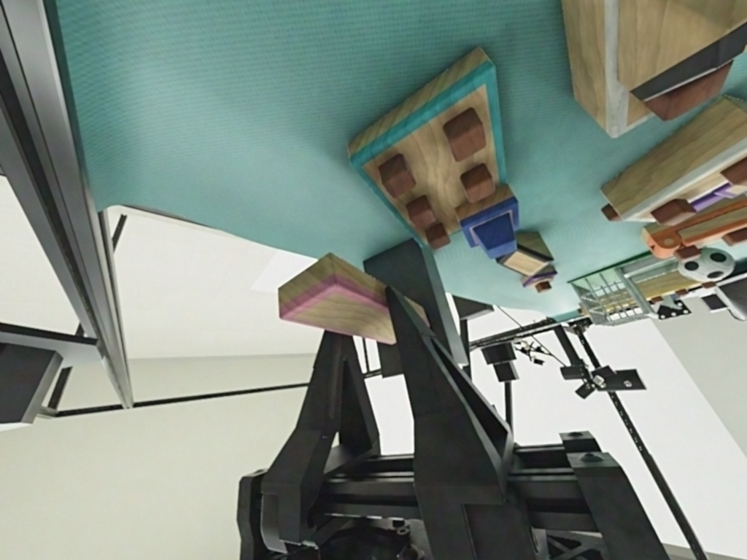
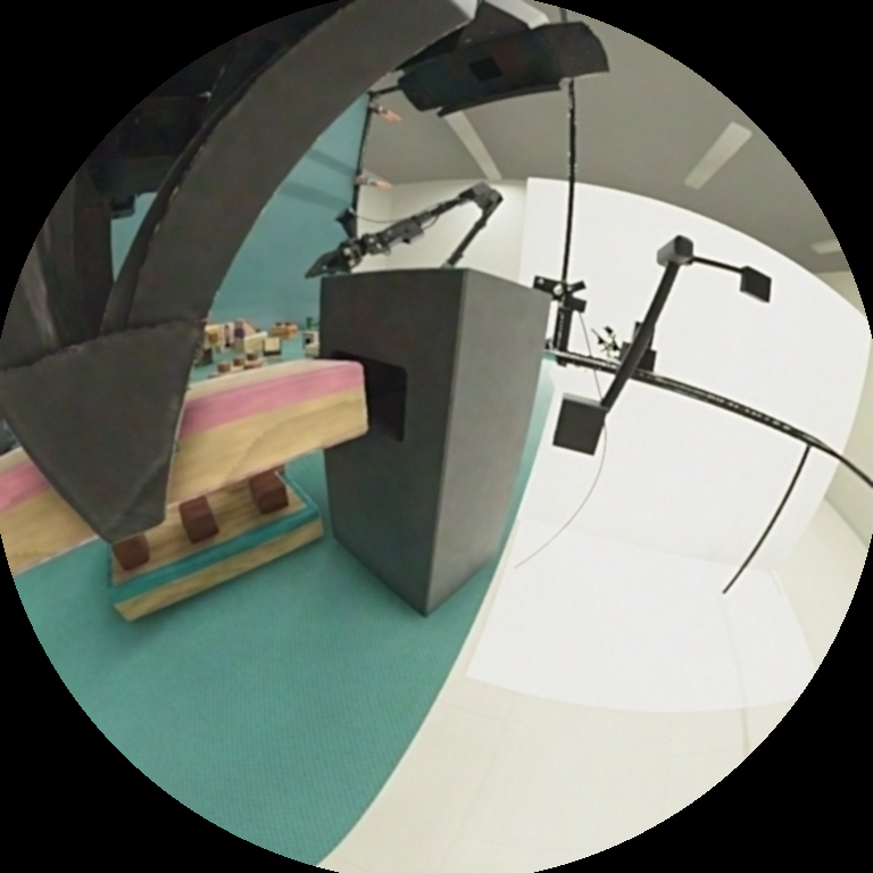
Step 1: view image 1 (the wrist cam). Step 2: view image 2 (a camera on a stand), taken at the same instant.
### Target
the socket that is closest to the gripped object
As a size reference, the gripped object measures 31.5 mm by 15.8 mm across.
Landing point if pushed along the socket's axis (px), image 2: [357, 385]

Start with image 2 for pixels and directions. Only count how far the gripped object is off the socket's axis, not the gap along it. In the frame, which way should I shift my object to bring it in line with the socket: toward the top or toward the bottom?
bottom
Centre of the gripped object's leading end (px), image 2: [331, 390]
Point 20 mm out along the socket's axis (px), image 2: [293, 405]

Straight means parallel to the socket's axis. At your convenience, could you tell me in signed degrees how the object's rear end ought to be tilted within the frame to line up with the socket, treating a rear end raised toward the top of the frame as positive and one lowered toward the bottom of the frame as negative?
+2°

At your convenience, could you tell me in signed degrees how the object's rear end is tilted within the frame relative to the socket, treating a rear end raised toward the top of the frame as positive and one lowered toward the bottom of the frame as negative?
-2°
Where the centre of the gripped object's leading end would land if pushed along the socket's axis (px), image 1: [411, 327]

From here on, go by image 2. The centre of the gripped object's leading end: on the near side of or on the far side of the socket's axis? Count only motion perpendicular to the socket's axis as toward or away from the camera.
Far side

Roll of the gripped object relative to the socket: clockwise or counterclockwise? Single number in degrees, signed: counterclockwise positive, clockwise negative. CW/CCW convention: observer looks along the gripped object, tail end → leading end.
7

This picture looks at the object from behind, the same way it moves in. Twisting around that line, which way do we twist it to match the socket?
Clockwise.
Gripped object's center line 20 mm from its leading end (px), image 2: [257, 410]
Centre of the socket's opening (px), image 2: [362, 390]
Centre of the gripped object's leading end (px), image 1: [406, 325]
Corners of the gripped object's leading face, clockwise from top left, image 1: [385, 324], [422, 306], [430, 327], [391, 344]

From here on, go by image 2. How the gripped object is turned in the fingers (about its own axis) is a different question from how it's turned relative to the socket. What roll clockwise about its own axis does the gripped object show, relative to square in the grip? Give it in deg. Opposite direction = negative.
-7
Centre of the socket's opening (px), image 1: [408, 326]
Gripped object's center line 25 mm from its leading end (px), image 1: [389, 319]
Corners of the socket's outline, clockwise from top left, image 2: [330, 348], [408, 368], [403, 444], [330, 405]
